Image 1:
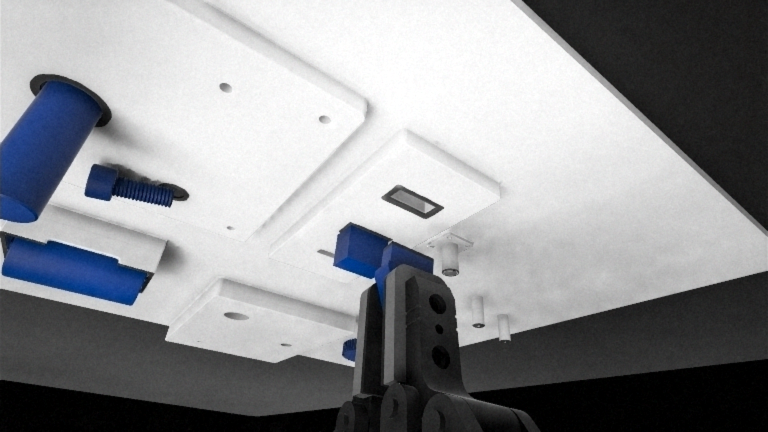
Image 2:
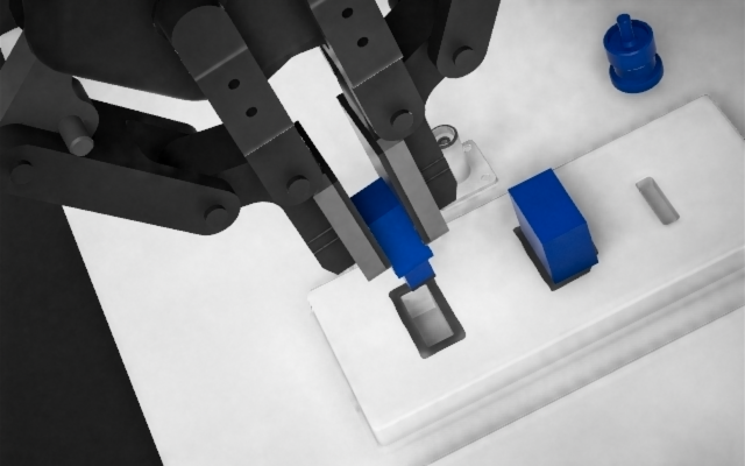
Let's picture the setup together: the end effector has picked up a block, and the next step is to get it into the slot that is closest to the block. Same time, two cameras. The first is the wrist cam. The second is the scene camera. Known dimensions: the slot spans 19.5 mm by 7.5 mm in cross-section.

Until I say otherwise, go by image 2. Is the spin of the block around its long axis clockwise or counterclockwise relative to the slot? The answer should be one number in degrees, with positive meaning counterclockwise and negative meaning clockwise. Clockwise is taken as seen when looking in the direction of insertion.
7

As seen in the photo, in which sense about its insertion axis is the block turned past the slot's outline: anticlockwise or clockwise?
anticlockwise

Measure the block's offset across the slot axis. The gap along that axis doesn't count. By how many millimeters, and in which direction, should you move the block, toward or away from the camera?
0.9 mm away from the camera

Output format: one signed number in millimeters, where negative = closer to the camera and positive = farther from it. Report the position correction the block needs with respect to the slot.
0.9

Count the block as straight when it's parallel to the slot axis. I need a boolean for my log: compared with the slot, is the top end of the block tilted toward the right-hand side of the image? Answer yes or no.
no

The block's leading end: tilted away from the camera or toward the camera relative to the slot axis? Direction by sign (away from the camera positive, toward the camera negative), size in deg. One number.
6

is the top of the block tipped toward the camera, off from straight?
yes
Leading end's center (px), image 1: [408, 253]
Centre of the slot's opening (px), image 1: [413, 203]
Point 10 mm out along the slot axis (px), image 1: [412, 224]
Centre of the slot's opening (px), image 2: [426, 314]
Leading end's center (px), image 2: [405, 258]
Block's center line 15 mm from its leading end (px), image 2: [388, 226]
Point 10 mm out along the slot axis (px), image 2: [416, 290]
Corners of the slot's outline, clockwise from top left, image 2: [398, 294], [425, 281], [454, 334], [427, 348]
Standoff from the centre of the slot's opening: 23.2 mm
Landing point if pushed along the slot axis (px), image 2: [429, 315]
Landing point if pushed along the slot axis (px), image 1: [410, 202]
